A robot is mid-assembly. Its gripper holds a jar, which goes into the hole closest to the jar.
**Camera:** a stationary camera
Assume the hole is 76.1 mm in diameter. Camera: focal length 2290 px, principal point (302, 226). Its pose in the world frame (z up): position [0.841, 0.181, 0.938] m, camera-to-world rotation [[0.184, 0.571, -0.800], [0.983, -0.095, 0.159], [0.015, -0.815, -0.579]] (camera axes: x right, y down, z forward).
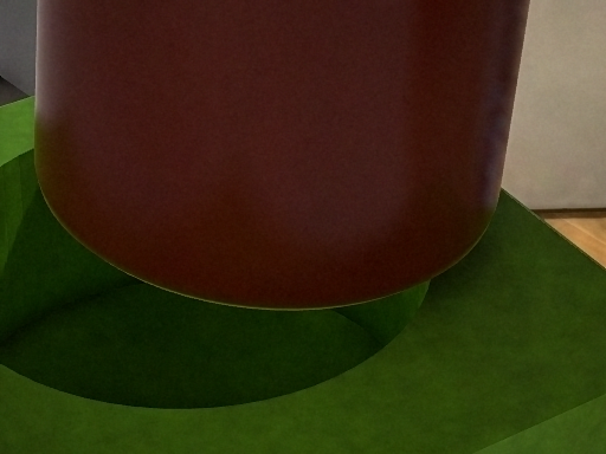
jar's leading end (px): (265, 187)
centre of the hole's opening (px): (185, 249)
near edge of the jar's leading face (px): (270, 317)
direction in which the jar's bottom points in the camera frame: [-0.08, 0.83, 0.55]
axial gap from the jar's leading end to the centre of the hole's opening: 5.6 mm
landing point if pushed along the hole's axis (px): (265, 216)

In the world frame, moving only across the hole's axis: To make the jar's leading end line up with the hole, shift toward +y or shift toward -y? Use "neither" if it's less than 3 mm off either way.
-y

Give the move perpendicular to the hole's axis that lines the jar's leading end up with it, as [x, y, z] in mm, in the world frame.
[6.7, -13.7, 0.0]

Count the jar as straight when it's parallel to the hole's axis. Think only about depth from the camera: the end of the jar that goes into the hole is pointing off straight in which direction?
Toward the camera

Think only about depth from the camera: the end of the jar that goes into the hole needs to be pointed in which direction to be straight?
Away from the camera

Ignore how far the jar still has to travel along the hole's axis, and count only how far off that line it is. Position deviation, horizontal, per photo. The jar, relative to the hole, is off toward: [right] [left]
Right

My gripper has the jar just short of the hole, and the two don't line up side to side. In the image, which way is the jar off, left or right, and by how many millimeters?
Right, 12.5 mm

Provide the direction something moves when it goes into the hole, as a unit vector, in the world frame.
[0.00, 0.00, -1.00]

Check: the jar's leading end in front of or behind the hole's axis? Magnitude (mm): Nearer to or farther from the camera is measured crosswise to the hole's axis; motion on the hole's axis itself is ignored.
8.7 mm behind
